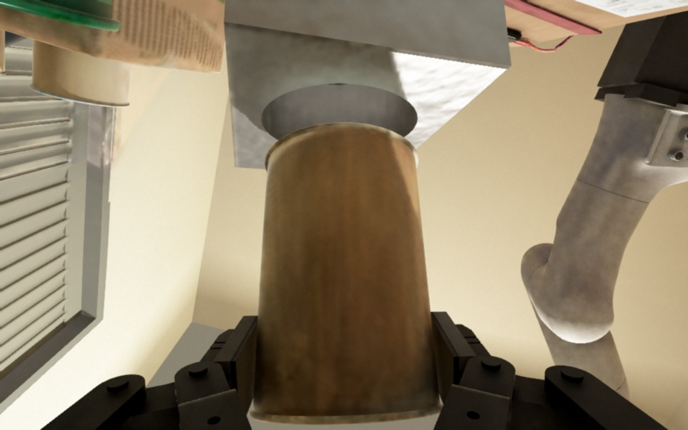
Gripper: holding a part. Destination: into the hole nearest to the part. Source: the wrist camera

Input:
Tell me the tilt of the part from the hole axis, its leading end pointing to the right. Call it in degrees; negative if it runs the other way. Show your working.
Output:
Leading end at (341, 164)
50 mm back along its center line: (345, 276)
If it were straight, that would be at (343, 279)
The difference has a component of 2.3 px to the right
At about 2.47 px/mm, that's 2.3 / 2.47 = 0.9 mm
Its back end leans asin(0.9 / 50) = 1° that way, so its leading end points to the left
=> -1

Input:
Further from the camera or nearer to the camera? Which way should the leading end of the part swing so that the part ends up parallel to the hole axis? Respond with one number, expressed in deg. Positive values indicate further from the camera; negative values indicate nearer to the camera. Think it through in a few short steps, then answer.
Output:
If it were straight, the part would be seen about 70° from end-on
It's seen about 61° from end-on
Its back end leans 70 - 61 = 9° nearer to the camera, so its leading end points further from the camera
=> -9

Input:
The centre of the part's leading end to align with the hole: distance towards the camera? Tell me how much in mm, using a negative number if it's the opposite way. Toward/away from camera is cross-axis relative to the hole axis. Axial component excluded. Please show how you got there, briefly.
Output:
Leading end at (341, 164), hole at (339, 124)
Gap along the axis ≈ 16.6 mm
Pushed straight in, it lands at (341, 129)
Its miss has a component of 5.1 px further from the camera
Scale that way ≈ 0.98 px/mm
Offset = 5.1 / 0.98 = 5.2 mm
=> +5.2
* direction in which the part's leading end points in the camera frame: [-0.03, -0.93, 0.36]
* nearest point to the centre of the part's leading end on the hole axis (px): (340, 160)
